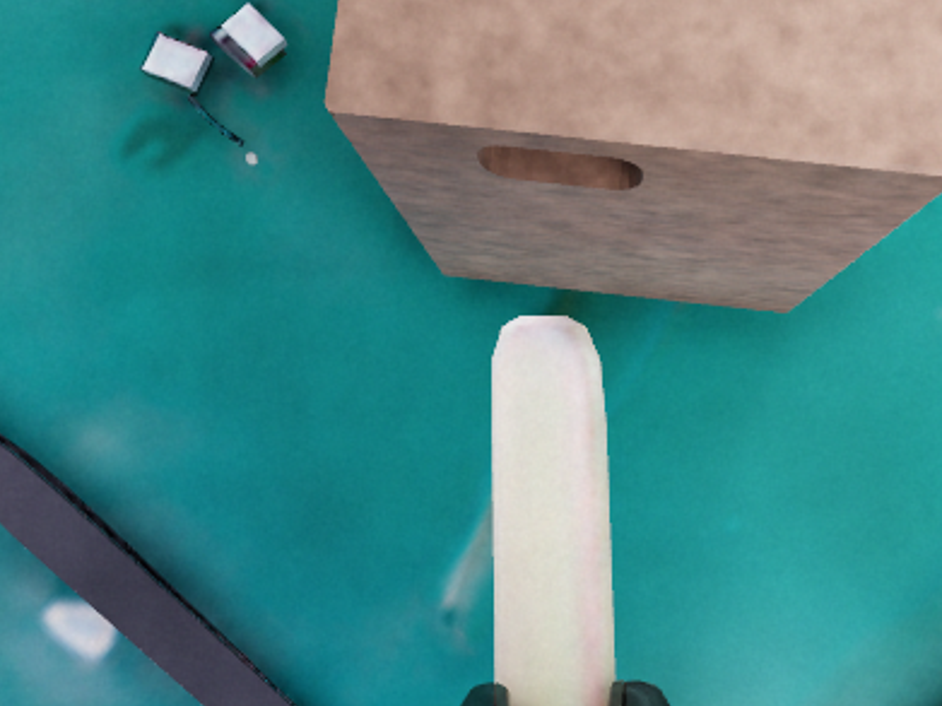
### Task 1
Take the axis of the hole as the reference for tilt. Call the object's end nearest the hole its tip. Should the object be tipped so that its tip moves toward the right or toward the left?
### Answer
Its tip should move toward the right.
